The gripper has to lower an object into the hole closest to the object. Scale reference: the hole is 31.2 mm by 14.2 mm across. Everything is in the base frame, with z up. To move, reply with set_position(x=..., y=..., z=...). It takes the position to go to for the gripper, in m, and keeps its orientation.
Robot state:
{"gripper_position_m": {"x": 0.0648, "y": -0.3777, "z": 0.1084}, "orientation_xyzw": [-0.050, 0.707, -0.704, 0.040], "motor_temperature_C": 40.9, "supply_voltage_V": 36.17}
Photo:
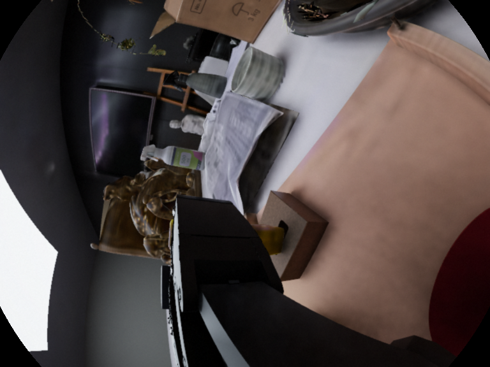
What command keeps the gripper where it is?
set_position(x=0.0648, y=-0.3777, z=0.1084)
